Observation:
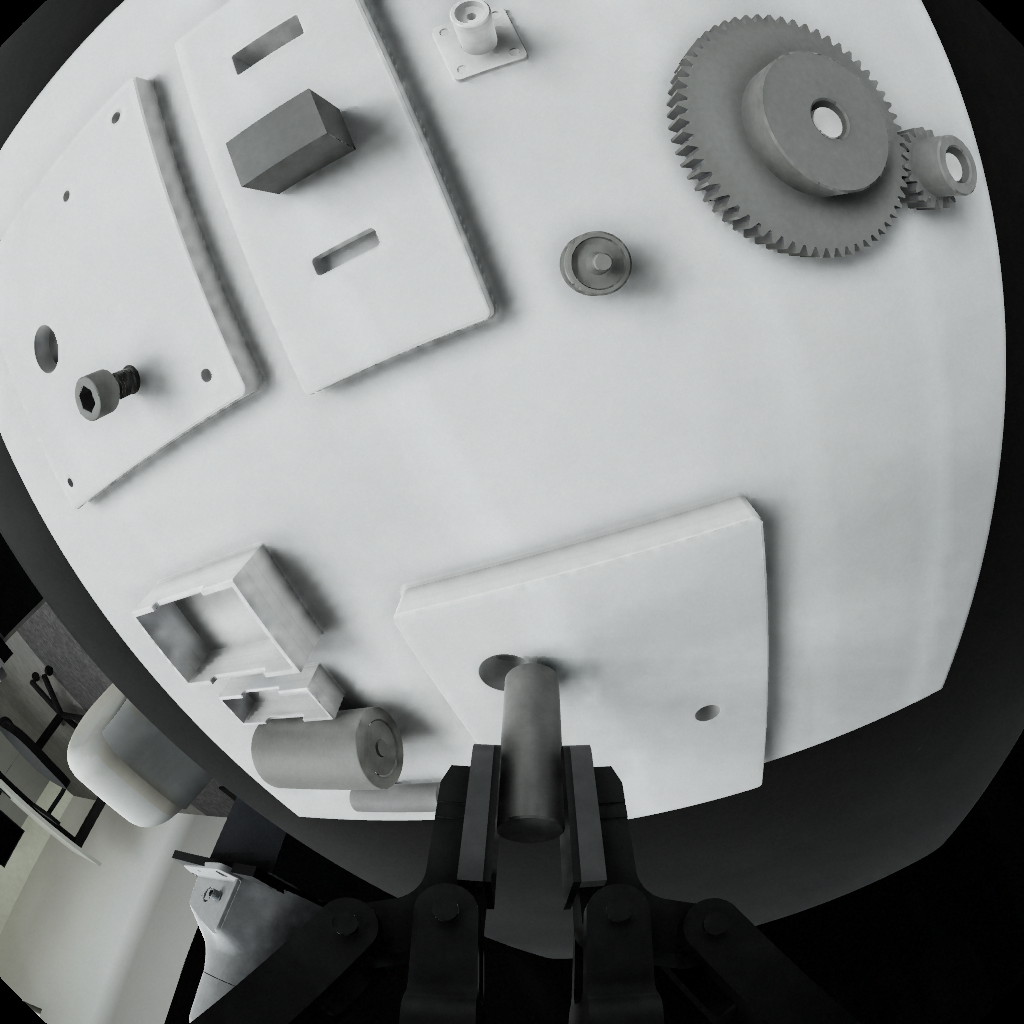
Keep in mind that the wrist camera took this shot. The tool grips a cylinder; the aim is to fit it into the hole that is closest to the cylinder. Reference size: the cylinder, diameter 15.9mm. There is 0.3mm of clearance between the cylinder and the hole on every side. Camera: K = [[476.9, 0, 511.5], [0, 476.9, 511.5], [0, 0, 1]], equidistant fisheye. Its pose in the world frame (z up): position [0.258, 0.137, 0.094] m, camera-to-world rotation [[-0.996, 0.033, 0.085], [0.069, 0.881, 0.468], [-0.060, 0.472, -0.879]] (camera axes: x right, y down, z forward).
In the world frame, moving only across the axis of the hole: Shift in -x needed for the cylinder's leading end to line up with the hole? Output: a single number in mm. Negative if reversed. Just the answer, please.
-7.9

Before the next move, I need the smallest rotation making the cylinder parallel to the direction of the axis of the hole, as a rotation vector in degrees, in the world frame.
[-1, 1, 0]

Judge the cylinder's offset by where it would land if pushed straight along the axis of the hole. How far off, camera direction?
1.8 mm too close to the camera.

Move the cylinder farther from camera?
Yes

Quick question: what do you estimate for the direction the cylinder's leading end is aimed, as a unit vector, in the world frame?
[0.02, 0.02, -1.00]

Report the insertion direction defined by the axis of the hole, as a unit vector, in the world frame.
[0.00, 0.00, -1.00]

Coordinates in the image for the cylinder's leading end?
(531, 680)

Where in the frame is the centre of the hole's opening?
(506, 673)

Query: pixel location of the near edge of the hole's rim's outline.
(507, 654)

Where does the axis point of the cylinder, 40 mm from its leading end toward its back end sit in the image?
(530, 798)

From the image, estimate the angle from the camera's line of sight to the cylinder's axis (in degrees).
47°

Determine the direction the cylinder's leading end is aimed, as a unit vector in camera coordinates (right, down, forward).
[0.04, -0.46, 0.89]

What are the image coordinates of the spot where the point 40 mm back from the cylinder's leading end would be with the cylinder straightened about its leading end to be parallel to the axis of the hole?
(526, 799)
